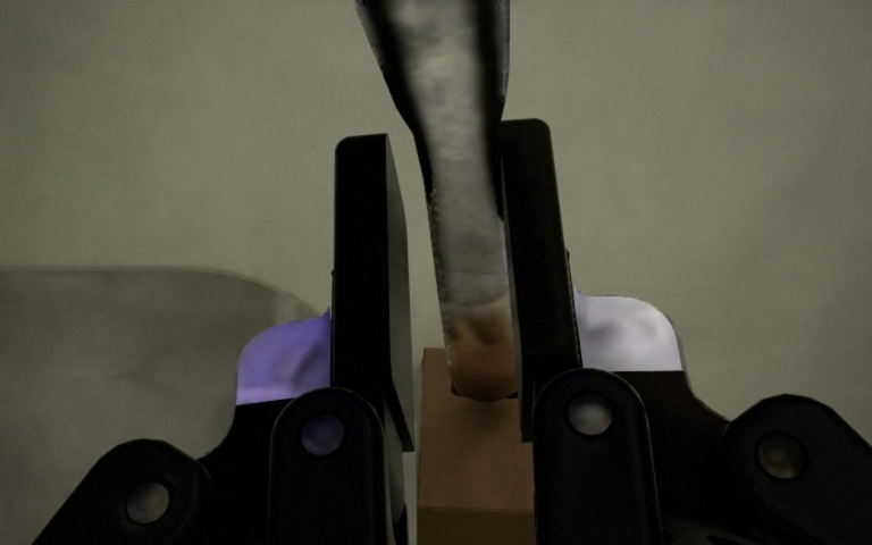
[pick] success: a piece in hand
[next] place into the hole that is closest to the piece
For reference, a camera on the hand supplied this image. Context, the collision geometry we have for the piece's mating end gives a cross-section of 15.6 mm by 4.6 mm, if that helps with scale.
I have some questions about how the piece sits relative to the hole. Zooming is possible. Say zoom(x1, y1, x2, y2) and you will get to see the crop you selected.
zoom(330, 180, 630, 480)
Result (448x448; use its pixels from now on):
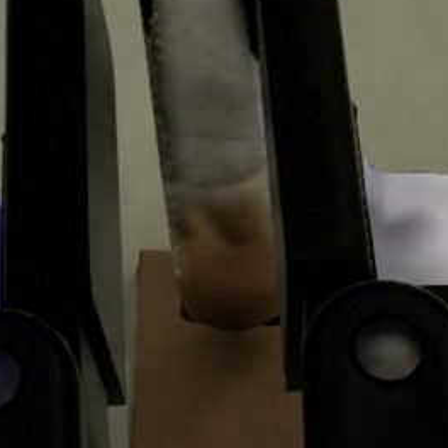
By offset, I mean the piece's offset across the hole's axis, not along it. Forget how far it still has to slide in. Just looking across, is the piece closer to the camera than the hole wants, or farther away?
closer
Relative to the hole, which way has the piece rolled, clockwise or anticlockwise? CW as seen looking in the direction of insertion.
Anticlockwise
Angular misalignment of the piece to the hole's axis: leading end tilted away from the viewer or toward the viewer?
Away
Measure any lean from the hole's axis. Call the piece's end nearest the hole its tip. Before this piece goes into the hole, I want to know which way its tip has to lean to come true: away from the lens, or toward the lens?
Toward the lens
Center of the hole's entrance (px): (237, 307)
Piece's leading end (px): (239, 321)
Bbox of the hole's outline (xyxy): [180, 288, 294, 326]
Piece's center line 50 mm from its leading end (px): (221, 192)
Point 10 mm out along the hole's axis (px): (241, 271)
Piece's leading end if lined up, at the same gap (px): (238, 294)
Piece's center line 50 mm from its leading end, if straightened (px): (262, 110)
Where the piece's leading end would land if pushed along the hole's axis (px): (237, 333)
